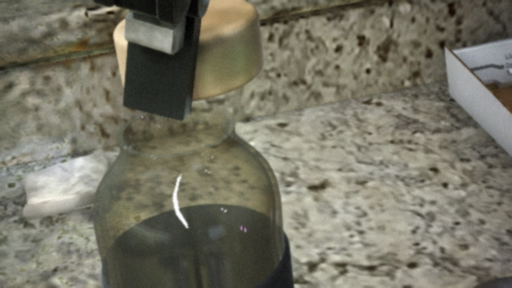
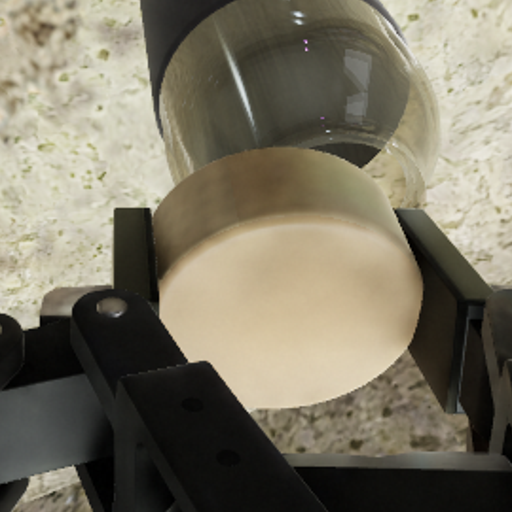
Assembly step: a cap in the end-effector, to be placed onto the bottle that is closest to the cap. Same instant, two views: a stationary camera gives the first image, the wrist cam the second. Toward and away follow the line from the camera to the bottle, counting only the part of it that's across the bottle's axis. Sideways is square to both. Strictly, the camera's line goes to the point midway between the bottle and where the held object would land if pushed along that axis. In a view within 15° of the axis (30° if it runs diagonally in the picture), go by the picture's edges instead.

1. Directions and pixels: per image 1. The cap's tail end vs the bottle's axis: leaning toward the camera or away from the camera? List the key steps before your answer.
Leading end at [194, 75]
10 mm back along its center line: [189, 48]
If it were straight, that would be at [190, 49]
The difference has a component of 0.4 px away from the camera
At about 1.07 px/mm, that's 0.4 / 1.07 = 0.4 mm
Its tail end leans asin(0.4 / 10) = 2° that way, so its leading end points toward the camera
Answer: away
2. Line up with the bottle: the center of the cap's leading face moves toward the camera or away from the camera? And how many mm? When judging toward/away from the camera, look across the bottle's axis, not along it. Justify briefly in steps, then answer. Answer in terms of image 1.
Image 1: leading end at [194, 75], bottle at [176, 128]
Image 2: leading end at [267, 243], bottle at [331, 214]
Let g be the gap along the axis, d the offset away from image 1's camera, and s the offset to the right in image 1
s ≈ 8.9 mm
In image 1 it looks 17.2 mm out along the axis: 0.9 g + 0.43 d - 0.01 s = 17.2
In image 2 it looks -13.9 mm across the axis (right is positive): -1.0 d + 0.02 s = -13.9
Solving: g = 12.5 mm, d = 14.1 mm
Answer: toward, 14.1 mm
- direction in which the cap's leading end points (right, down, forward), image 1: [0.13, 0.90, 0.42]
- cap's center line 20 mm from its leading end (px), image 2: [285, 318]
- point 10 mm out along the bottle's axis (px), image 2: [343, 244]
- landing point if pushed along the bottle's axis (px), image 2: [256, 205]
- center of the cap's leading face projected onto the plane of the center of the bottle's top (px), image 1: [199, 107]
